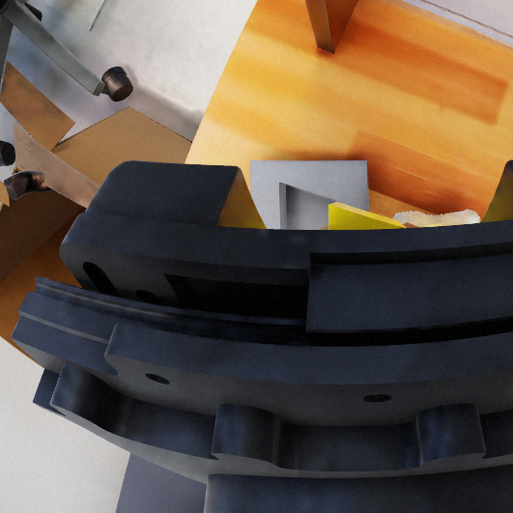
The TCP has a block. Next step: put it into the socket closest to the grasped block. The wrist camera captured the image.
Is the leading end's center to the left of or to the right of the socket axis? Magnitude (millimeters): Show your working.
Leading end at (368, 254), socket at (310, 232)
Gap along the axis ≈ 28.6 mm
Pushed straight in, it lands at (367, 242)
Its miss has a component of 57.5 px to the right
Scale that way ≈ 1.99 px/mm
Offset = 57.5 / 1.99 = 28.9 mm
Answer: 28.9 mm right
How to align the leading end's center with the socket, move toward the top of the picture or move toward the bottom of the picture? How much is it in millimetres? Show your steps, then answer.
Leading end at (368, 254), socket at (310, 232)
Gap along the axis ≈ 28.6 mm
Pushed straight in, it lands at (367, 242)
Its miss has a component of 8.7 px toward the bottom of the picture
Scale that way ≈ 1.91 px/mm
Offset = 8.7 / 1.91 = 4.6 mm
Answer: 4.6 mm up
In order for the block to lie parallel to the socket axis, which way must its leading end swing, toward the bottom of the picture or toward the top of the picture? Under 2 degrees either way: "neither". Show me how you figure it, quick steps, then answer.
Leading end at (368, 254)
10 mm back along its center line: (369, 258)
If it were straight, that would be at (369, 260)
The difference has a component of 1.8 px toward the top of the picture
At about 2.29 px/mm, that's 1.8 / 2.29 = 0.8 mm
Its tail end leans asin(0.8 / 10) = 5° that way, so its leading end points toward the bottom of the picture
Answer: up
